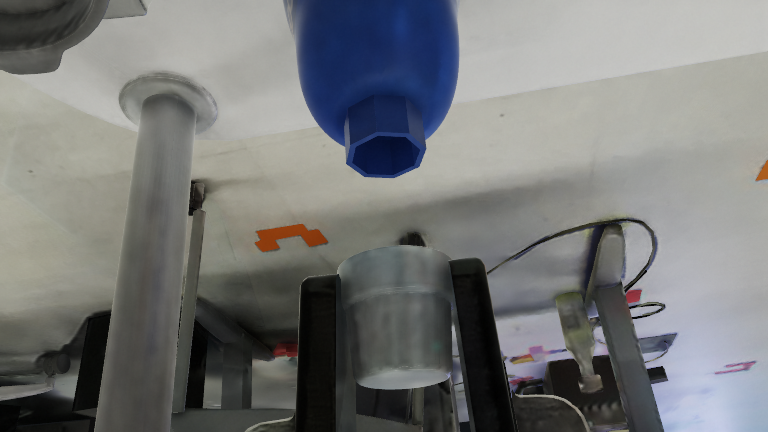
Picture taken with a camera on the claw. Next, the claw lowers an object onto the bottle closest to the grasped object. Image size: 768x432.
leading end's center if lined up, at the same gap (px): (395, 271)
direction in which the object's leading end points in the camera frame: [-0.07, -0.89, 0.45]
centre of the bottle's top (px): (385, 156)
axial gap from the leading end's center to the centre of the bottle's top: 30.4 mm

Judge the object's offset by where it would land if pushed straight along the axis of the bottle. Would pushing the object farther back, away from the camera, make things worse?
No
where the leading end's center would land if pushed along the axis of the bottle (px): (385, 152)
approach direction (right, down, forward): [-0.07, -0.86, 0.51]
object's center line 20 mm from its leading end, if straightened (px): (403, 360)

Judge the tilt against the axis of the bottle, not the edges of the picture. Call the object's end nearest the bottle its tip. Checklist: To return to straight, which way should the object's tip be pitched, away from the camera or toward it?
The tip should be pitched 3° away from the camera.

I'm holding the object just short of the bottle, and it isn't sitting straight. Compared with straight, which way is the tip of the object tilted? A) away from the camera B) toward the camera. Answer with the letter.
B
